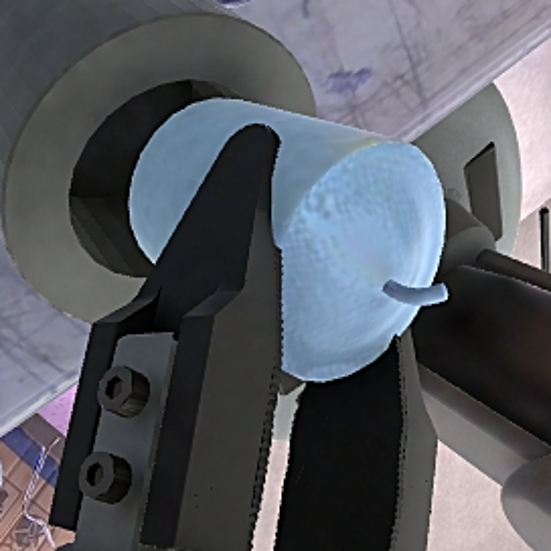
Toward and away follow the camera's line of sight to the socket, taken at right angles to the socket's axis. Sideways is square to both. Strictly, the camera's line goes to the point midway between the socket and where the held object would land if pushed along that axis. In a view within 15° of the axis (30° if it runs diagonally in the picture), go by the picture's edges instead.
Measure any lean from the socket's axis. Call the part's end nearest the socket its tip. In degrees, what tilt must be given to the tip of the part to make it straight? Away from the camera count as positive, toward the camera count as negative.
-2°
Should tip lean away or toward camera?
toward
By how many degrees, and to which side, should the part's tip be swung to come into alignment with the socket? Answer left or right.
11 degrees, right
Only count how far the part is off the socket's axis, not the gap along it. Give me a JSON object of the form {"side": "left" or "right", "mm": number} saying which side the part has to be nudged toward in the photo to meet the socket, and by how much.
{"side": "left", "mm": 3.7}
